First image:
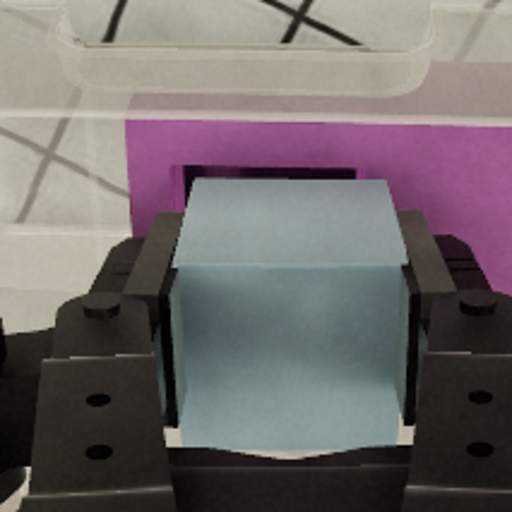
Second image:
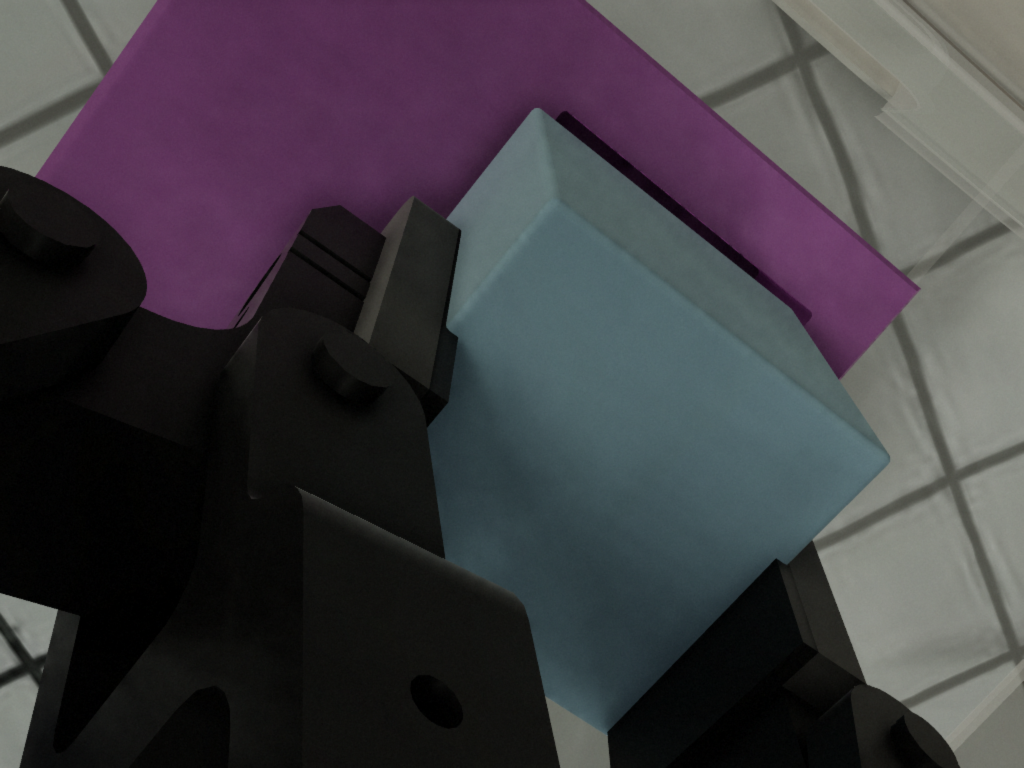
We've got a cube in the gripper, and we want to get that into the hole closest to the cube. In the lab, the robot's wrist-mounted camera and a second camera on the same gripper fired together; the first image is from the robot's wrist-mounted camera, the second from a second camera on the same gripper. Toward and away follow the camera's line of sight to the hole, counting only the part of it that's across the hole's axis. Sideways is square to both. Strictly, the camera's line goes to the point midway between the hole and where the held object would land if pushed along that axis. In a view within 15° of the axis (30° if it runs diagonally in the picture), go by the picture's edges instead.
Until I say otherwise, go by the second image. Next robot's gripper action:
Swing the cube's rear end 6° right and 3° towards the camera, pivoting on its leading end. Shift the cube 2 mm right and 4 mm away from the camera. Then slide it straight in.
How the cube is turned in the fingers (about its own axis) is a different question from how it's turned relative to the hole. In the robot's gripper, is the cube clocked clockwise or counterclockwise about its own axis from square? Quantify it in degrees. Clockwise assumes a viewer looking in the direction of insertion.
1° clockwise
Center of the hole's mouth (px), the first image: x=267, y=250
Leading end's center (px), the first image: x=289, y=263
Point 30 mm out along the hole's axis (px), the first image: x=263, y=346
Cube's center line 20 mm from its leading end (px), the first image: x=289, y=317
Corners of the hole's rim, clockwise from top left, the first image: x=169, y=164, x=367, y=168, x=356, y=325, x=176, y=321
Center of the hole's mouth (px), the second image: x=586, y=344
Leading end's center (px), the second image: x=561, y=337
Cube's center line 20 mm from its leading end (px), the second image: x=573, y=416
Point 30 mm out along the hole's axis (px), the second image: x=638, y=441
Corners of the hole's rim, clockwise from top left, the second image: x=564, y=108, x=814, y=314, x=606, y=553, x=354, y=375
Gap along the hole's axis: 5 mm
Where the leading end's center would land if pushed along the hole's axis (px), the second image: x=555, y=324
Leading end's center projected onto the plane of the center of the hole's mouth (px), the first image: x=289, y=249
